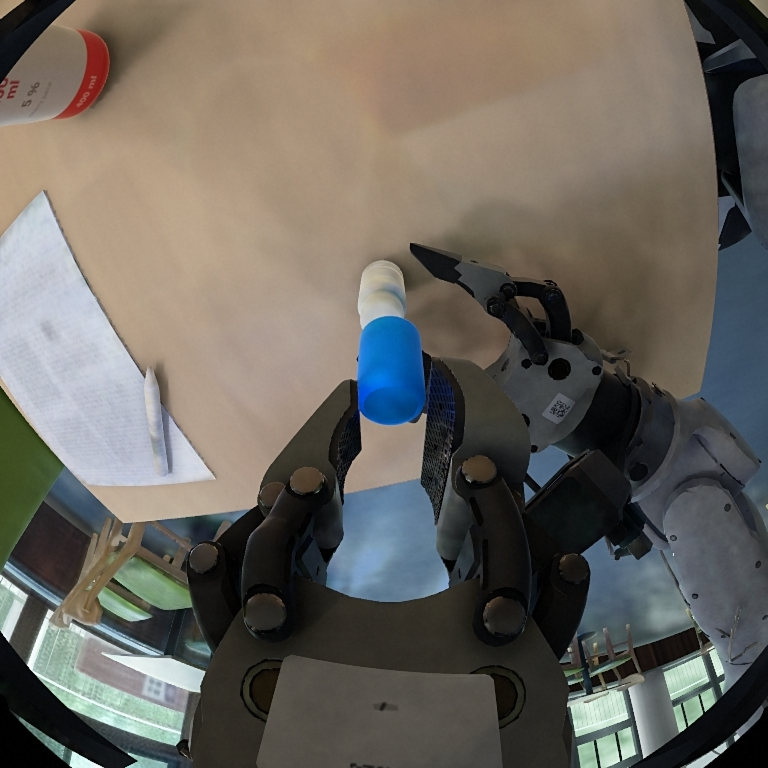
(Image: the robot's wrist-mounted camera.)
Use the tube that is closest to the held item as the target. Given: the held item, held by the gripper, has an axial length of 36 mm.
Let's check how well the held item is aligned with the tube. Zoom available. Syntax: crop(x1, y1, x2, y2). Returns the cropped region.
crop(310, 210, 540, 440)
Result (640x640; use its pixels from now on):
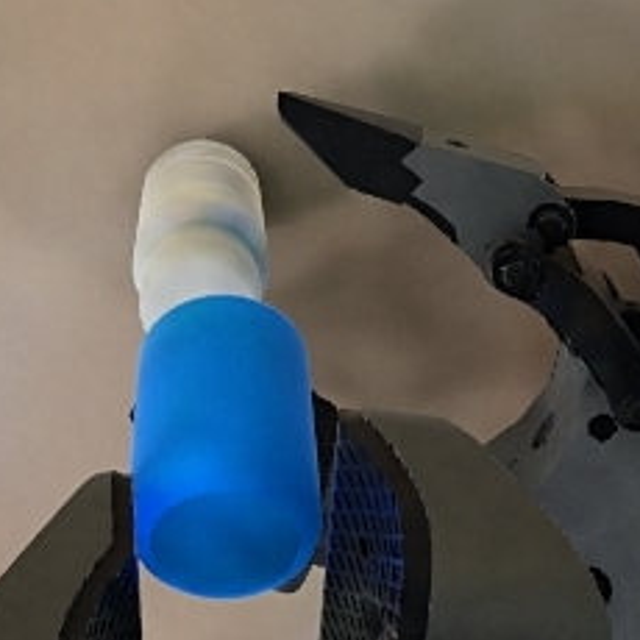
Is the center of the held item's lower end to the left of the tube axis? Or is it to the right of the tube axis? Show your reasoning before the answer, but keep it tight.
Leading end at (222, 363), tube at (201, 309)
Gap along the axis ≈ 31.8 mm
Pushed straight on, it lands at (219, 275)
Its miss has a component of 19.0 px to the right
Scale that way ≈ 5.77 px/mm
Offset = 19.0 / 5.77 = 3.3 mm
So: Right
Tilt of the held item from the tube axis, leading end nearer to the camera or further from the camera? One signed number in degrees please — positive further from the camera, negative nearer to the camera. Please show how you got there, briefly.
If it were straight, the held item would be seen about 29° from end-on
It's seen about 37° from end-on
Its tail end leans 37 - 29 = 8° further from the camera, so its leading end points nearer to the camera
So: -8
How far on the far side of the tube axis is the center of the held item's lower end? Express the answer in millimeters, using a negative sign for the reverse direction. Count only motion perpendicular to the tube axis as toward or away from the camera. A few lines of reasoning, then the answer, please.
Leading end at (222, 363), tube at (201, 309)
Gap along the axis ≈ 31.8 mm
Pushed straight on, it lands at (219, 275)
Its miss has a component of 33.8 px nearer to the camera
Scale that way ≈ 5.2 px/mm
Offset = 33.8 / 5.2 = 6.5 mm
So: -6.5
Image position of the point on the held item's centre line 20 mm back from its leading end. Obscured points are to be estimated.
(224, 455)
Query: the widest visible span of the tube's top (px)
125 px
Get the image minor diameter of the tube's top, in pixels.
111 px
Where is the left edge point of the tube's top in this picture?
(138, 310)
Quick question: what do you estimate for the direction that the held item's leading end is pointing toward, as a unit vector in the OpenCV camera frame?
[0.01, -0.69, 0.72]
